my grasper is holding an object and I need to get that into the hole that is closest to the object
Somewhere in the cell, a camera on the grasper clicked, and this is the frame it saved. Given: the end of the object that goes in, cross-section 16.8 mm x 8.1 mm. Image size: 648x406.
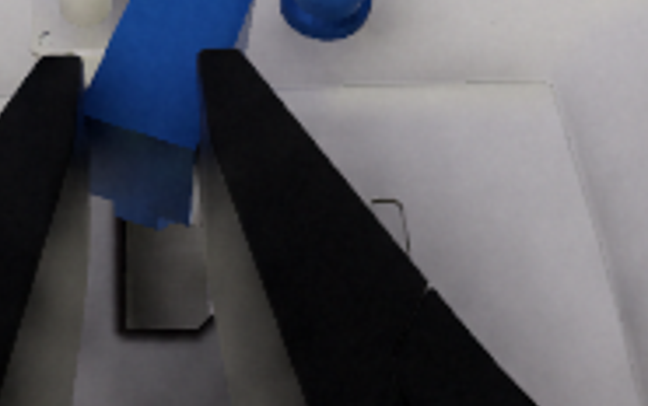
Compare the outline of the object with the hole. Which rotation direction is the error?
Clockwise

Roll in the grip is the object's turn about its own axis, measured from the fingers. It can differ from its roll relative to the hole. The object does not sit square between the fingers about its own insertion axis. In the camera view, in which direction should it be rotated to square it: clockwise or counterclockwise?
Counterclockwise

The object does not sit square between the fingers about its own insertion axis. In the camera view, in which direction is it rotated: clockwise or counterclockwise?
Clockwise

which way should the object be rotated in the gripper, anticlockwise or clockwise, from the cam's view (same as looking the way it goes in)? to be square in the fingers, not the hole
anticlockwise

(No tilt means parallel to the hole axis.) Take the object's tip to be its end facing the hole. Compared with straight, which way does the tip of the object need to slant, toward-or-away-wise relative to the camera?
Away from the camera

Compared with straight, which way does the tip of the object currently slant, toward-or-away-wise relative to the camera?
Toward the camera

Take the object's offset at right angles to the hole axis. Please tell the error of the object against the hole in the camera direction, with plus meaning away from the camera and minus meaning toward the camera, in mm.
+8 mm

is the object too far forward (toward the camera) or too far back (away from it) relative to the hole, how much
too far back, 8 mm

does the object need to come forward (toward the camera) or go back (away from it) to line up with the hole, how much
forward, 8 mm
